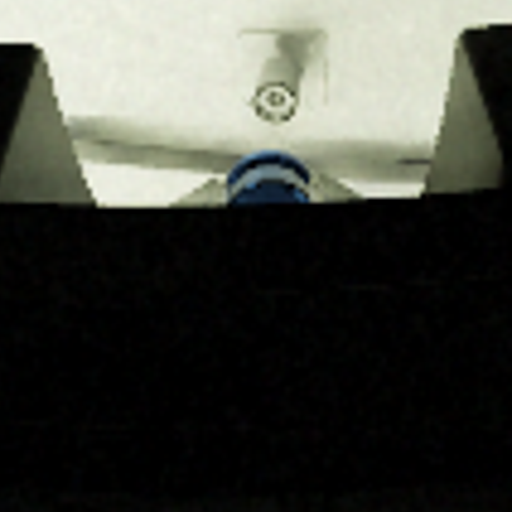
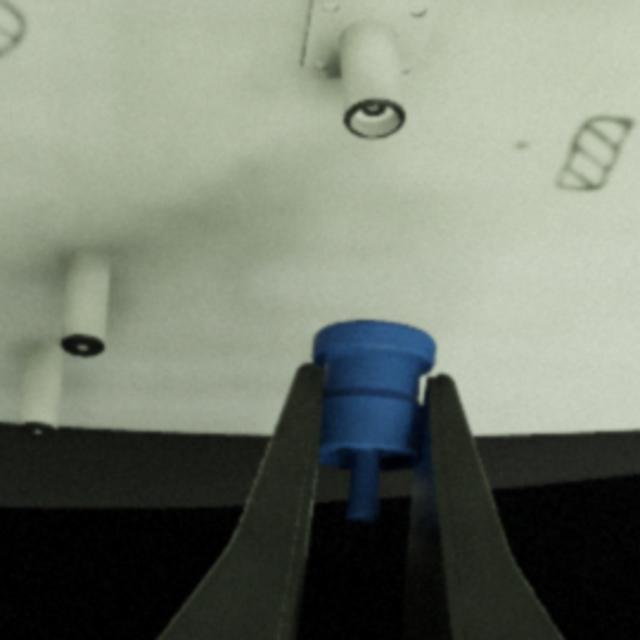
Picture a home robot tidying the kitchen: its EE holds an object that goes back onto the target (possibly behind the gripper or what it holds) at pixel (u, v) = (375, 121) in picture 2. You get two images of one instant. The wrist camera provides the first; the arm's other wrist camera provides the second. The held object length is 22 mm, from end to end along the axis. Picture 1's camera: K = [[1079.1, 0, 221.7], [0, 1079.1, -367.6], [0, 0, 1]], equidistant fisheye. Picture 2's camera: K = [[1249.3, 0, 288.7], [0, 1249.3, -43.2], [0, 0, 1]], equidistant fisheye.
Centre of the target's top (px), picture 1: (274, 104)
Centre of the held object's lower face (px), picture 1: (269, 190)
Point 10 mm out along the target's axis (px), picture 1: (269, 127)
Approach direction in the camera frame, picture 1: [0.13, 0.01, 0.99]
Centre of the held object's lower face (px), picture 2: (374, 338)
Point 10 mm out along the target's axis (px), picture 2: (380, 181)
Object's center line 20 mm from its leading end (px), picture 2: (363, 501)
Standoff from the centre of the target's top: 33.5 mm
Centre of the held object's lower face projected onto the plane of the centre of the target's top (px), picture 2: (359, 120)
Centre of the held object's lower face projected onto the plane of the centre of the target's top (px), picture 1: (286, 105)
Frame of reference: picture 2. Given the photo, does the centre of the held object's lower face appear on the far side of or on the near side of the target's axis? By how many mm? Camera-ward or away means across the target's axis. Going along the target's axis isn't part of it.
Near side, 0.5 mm
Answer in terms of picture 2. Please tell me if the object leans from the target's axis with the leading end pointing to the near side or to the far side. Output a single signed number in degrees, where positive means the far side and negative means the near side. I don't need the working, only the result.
-10
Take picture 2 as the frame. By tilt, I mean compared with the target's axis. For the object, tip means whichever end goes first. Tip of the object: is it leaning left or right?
Right.
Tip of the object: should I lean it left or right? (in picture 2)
Left.
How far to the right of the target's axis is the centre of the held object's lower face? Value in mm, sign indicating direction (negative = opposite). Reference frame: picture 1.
2.2
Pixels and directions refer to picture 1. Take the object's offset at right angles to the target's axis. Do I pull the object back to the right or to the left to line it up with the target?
left
